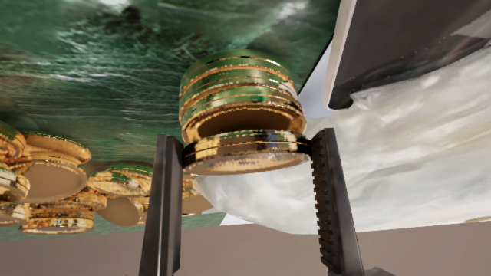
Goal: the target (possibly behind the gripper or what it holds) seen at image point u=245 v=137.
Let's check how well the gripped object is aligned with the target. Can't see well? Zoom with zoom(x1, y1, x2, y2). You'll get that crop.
zoom(120, 0, 390, 270)
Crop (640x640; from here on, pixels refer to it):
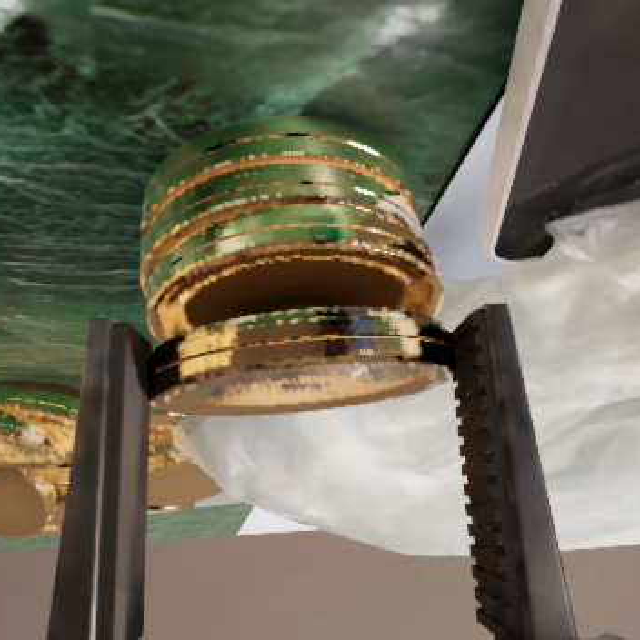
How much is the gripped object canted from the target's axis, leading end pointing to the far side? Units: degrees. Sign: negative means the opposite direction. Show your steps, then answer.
If it were straight, the gripped object would be seen about 68° from end-on
It's seen about 77° from end-on
Its rear end leans 77 - 68 = 9° to the far side, so its leading end points to the near side
So: -9
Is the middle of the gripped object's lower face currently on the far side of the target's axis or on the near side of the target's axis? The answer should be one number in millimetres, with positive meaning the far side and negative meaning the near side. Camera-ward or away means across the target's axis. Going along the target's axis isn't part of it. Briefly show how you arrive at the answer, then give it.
Leading end at (299, 350), target at (297, 325)
Gap along the axis ≈ 6.8 mm
Pushed straight on, it lands at (296, 325)
Its miss has a component of 0.2 px to the far side
Scale that way ≈ 1.66 px/mm
Offset = 0.2 / 1.66 = 0.1 mm
So: +0.1
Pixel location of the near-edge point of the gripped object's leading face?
(295, 308)
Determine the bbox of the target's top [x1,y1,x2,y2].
[148, 244, 444, 376]
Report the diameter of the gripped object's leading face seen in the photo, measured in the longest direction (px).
294 px
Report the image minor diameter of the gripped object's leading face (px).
67 px
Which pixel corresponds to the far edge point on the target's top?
(301, 375)
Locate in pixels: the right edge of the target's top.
(442, 311)
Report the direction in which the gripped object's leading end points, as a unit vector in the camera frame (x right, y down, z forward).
[-0.09, -0.96, 0.26]
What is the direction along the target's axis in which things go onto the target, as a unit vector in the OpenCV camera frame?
[-0.09, -0.90, 0.42]
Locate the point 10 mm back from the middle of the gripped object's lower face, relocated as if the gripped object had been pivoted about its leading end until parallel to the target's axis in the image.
(302, 388)
